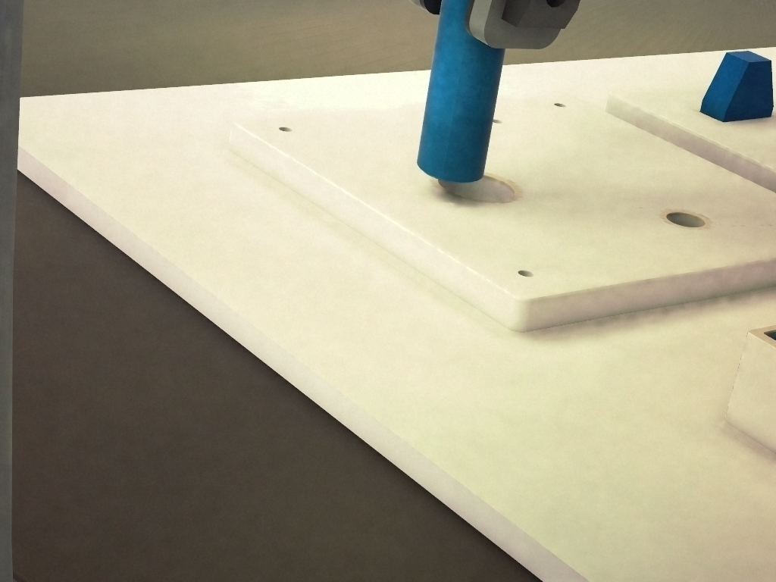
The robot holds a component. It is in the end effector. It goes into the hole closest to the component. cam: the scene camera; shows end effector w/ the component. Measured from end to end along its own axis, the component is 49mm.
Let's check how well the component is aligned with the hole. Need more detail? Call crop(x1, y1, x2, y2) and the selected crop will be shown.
crop(360, 0, 640, 280)
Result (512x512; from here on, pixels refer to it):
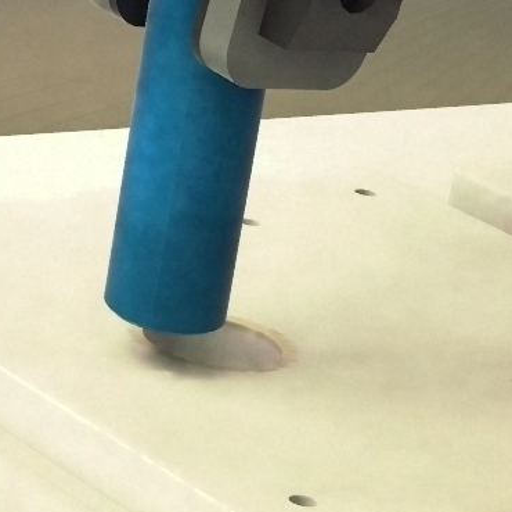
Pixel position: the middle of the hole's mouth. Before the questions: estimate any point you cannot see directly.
(213, 340)
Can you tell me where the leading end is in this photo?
(163, 313)
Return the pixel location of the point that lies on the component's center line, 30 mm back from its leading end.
(202, 81)
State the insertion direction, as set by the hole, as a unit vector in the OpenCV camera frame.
[-0.15, 0.91, 0.39]
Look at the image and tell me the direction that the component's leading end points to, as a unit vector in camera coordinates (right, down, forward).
[-0.14, 0.90, 0.42]
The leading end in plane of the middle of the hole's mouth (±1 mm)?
No
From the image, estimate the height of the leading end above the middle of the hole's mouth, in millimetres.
5.7 mm
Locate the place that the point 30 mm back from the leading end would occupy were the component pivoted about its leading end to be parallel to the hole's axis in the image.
(203, 79)
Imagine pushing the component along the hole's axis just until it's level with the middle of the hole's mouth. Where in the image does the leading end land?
(156, 356)
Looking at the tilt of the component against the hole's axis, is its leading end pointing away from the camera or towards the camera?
Away
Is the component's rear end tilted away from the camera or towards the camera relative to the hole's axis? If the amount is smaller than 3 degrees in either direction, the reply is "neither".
neither
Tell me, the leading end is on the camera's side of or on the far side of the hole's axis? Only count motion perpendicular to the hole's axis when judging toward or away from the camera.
Camera's side
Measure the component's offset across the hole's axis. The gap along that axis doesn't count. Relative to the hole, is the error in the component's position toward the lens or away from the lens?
Toward the lens
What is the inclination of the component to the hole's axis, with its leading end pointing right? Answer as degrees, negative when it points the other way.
0.1
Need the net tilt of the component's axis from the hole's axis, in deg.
1.9 degrees
